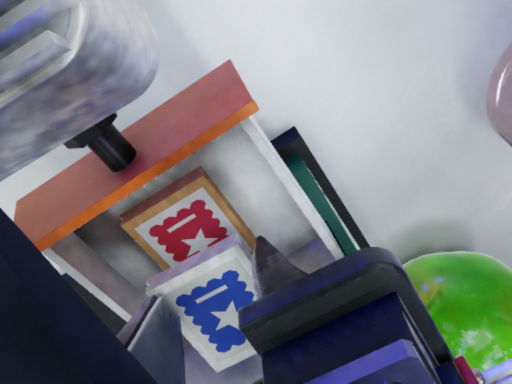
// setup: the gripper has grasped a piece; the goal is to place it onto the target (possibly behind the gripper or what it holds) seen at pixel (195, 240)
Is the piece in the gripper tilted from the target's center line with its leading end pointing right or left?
right
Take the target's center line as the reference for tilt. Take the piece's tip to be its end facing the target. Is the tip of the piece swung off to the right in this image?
Yes.
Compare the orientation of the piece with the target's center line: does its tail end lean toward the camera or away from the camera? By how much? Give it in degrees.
5° toward
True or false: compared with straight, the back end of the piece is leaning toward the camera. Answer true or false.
true
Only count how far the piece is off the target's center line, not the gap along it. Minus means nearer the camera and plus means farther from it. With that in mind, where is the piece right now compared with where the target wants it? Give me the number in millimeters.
+8 mm
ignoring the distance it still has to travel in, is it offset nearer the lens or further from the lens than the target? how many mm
further from the lens, 8 mm
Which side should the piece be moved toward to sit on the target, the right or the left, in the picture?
left
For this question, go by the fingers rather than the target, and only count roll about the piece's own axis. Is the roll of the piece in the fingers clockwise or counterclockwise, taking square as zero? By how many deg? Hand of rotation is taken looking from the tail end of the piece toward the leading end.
1° clockwise
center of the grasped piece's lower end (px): [225, 300]
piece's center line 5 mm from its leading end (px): [226, 311]
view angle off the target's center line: 40°
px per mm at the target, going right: 3.0
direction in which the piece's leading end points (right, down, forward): [-0.13, -0.50, 0.85]
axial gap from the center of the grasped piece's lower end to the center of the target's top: 2.2 cm
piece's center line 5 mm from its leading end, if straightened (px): [228, 311]
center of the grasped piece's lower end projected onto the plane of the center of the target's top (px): [212, 255]
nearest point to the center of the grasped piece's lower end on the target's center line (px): [207, 285]
